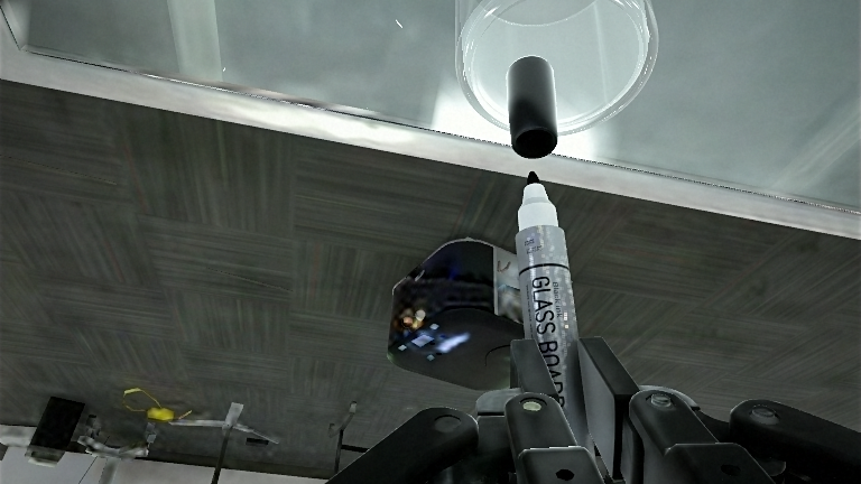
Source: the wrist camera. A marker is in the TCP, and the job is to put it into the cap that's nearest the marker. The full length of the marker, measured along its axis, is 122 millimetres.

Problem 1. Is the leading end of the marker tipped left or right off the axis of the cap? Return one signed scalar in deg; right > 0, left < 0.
-2
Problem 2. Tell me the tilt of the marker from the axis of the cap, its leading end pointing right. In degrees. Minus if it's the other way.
-2
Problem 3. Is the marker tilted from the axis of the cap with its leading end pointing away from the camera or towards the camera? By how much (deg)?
11° towards
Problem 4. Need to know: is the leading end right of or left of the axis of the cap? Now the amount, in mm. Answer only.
1.6 mm left
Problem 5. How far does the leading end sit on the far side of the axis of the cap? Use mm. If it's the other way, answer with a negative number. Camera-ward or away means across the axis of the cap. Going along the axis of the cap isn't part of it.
+1.7
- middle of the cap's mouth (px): [534, 143]
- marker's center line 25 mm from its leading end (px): [539, 238]
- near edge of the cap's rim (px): [533, 129]
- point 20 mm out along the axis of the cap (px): [537, 186]
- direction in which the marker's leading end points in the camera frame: [-0.03, -0.91, 0.42]
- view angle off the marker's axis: 59°
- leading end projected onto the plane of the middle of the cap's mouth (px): [530, 147]
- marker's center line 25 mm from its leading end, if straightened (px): [535, 230]
